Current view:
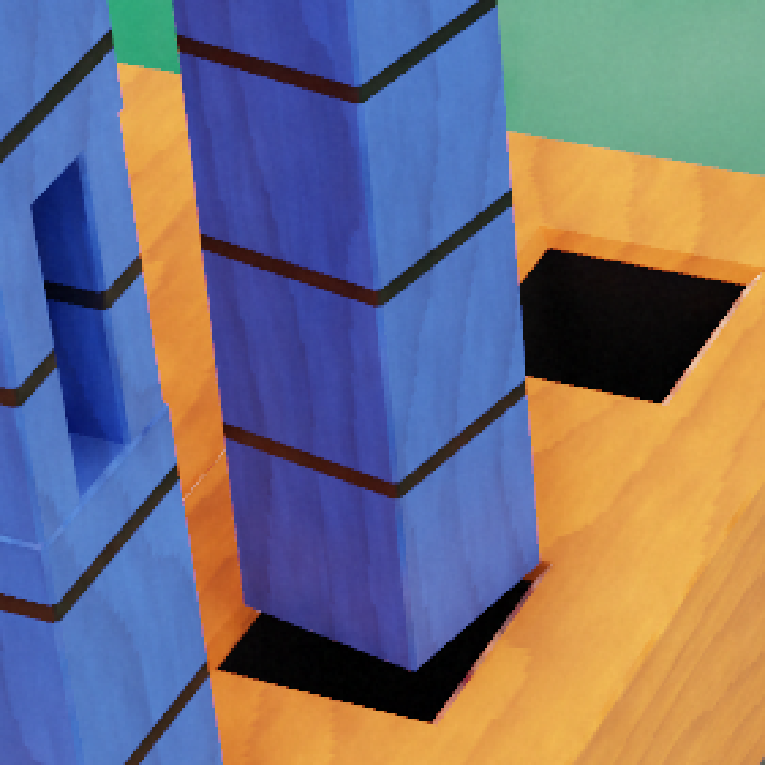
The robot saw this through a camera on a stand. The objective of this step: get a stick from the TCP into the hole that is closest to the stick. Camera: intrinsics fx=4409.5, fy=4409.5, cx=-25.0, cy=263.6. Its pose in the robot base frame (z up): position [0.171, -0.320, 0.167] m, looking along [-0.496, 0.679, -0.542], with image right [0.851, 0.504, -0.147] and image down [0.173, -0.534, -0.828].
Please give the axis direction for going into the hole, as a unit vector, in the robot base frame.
[0.00, 0.00, -1.00]

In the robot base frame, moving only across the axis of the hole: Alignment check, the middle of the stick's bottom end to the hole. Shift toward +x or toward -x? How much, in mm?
-x, 0.4 mm

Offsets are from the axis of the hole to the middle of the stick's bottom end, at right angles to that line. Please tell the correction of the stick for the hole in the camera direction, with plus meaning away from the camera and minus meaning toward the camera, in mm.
-1.6 mm

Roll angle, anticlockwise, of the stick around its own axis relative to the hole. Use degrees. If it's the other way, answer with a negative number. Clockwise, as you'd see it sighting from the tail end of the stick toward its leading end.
-10

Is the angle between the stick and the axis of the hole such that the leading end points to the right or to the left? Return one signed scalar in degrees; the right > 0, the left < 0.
-1

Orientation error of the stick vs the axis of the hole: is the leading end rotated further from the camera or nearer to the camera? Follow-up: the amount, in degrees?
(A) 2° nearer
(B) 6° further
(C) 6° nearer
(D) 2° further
A

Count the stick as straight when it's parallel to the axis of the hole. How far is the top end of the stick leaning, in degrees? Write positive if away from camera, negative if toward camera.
+2°

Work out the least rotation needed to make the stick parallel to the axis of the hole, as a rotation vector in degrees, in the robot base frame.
[2, 0, 0]

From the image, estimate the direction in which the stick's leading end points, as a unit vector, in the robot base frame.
[0.00, -0.04, -1.00]

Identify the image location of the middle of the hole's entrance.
[373, 613]

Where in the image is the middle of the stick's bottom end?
[391, 585]

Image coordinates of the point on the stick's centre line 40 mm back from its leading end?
[339, 47]

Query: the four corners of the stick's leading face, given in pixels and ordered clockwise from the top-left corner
[241, 607], [370, 501], [543, 564], [414, 675]

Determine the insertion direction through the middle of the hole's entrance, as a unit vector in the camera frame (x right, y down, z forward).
[0.15, 0.83, 0.54]

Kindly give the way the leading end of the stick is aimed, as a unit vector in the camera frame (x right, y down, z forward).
[0.13, 0.85, 0.51]

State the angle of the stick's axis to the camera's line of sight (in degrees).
54°

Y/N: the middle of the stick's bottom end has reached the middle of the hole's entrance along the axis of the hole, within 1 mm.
Yes

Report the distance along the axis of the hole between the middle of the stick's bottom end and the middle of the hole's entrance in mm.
0.9 mm

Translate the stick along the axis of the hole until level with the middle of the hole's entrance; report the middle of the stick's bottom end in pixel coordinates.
[393, 596]

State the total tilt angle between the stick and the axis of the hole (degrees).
2°
